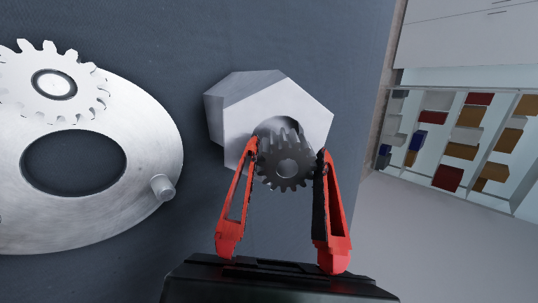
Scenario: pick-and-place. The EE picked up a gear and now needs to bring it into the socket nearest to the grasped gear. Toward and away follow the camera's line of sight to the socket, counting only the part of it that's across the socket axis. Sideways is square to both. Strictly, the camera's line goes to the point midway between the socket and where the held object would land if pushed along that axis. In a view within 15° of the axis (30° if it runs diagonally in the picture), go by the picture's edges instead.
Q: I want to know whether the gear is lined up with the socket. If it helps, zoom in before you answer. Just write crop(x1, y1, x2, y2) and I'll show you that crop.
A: crop(230, 90, 350, 210)
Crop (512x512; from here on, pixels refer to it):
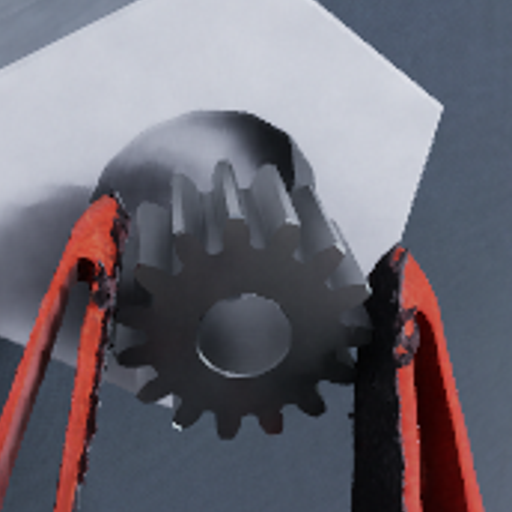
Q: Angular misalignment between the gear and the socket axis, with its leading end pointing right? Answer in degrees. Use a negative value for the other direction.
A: 6
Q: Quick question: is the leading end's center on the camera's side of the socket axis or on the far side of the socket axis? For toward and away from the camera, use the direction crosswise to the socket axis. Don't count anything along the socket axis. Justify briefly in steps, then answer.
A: Leading end at (230, 265), socket at (204, 221)
Gap along the axis ≈ 4.9 mm
Pushed straight in, it lands at (224, 251)
Its miss has a component of 35.6 px away from the camera
Scale that way ≈ 4.27 px/mm
Offset = 35.6 / 4.27 = 8.3 mm
=> Far side
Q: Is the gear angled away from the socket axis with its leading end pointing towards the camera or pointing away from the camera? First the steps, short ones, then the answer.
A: If it were straight, the gear would be seen about 37° from end-on
It's seen about 27° from end-on
Its back end leans 37 - 27 = 10° towards the camera, so its leading end points away from the camera
=> Away
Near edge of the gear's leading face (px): (189, 167)
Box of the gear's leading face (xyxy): [120, 159, 340, 358]
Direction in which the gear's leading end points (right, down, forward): [-0.01, -0.45, 0.89]
